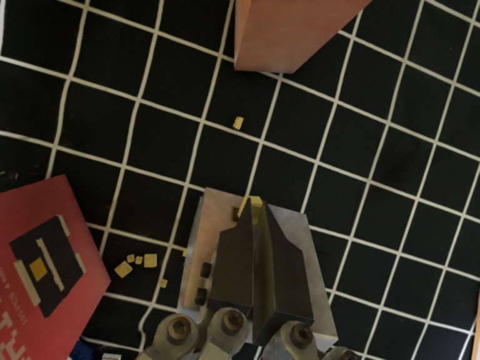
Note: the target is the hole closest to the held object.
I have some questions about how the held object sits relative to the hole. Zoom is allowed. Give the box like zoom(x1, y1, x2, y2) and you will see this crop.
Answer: zoom(190, 160, 290, 260)
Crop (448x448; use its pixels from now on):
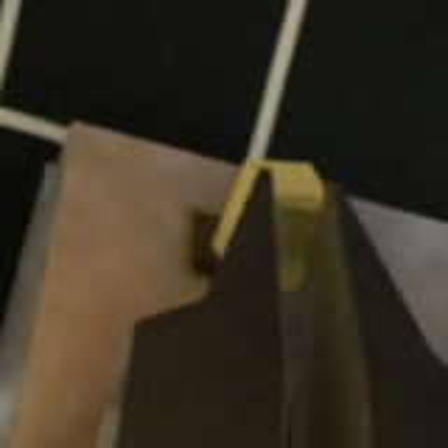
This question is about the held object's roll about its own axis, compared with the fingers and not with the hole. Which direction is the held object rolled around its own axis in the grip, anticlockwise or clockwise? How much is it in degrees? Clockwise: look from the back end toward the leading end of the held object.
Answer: anticlockwise, 22.9°
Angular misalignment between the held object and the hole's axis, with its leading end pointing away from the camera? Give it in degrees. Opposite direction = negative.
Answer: -4.9
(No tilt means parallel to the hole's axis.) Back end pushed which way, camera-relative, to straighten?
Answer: Toward the camera.
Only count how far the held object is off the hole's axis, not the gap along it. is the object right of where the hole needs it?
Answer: yes
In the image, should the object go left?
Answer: Yes
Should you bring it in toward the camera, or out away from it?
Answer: Out away from it
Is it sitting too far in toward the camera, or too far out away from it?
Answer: Too far in toward the camera
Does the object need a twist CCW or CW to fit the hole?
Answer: It needs a 20.7° twist CW.
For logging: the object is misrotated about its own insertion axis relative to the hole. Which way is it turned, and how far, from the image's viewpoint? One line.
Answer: counterclockwise 20.7 degrees
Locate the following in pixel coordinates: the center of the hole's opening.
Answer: (234, 251)
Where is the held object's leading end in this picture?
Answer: (255, 268)
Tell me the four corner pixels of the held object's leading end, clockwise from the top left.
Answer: (211, 243), (272, 245), (300, 293), (236, 292)
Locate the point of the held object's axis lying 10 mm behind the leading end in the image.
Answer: (286, 195)
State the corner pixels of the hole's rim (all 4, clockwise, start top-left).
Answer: (192, 209), (275, 232), (277, 294), (189, 271)
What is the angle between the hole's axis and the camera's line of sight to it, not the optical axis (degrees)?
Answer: 50.7°
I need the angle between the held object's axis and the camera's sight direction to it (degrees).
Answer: 55.3°
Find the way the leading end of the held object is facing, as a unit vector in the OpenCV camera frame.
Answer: [-0.32, 0.83, 0.47]
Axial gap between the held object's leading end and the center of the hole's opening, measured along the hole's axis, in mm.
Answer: 1.5 mm
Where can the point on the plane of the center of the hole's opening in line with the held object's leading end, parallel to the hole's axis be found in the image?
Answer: (250, 277)
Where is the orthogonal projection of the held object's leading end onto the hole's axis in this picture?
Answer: (238, 241)
